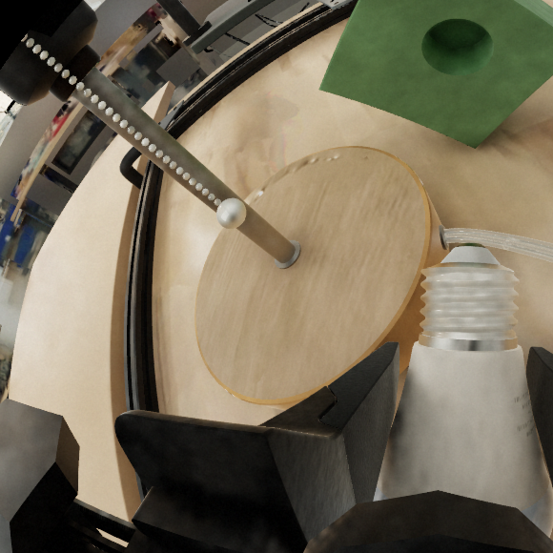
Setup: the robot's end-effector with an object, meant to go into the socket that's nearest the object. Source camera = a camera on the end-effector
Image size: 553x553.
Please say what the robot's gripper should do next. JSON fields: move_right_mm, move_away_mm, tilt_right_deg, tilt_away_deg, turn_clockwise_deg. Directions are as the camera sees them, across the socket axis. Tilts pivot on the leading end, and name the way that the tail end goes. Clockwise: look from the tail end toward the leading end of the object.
{"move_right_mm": -3.2, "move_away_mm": -2.5, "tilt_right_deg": 1, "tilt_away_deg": -23, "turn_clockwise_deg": 0}
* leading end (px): [471, 243]
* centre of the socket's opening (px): [457, 48]
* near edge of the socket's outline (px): [456, 18]
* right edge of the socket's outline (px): [493, 48]
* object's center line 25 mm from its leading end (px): [468, 335]
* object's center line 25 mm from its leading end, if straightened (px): [471, 331]
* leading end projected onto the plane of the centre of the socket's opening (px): [465, 52]
